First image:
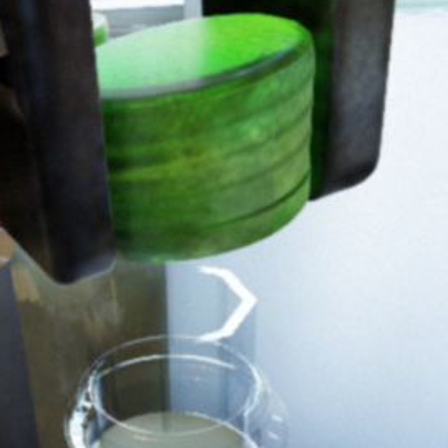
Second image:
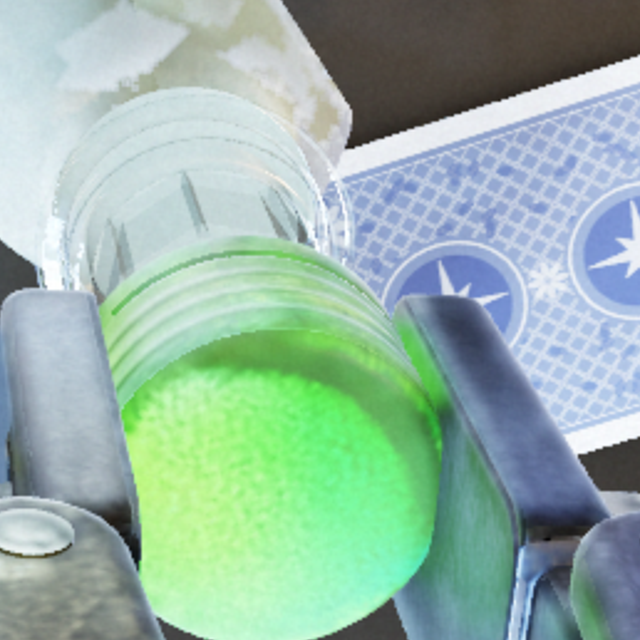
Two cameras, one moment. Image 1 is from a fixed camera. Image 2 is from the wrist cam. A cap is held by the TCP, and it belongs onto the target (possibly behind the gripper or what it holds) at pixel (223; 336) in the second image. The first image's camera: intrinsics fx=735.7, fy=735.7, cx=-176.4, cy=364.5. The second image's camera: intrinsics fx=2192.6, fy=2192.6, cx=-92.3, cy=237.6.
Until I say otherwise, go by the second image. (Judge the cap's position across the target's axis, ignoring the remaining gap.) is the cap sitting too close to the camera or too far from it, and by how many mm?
too close to the camera, 2 mm
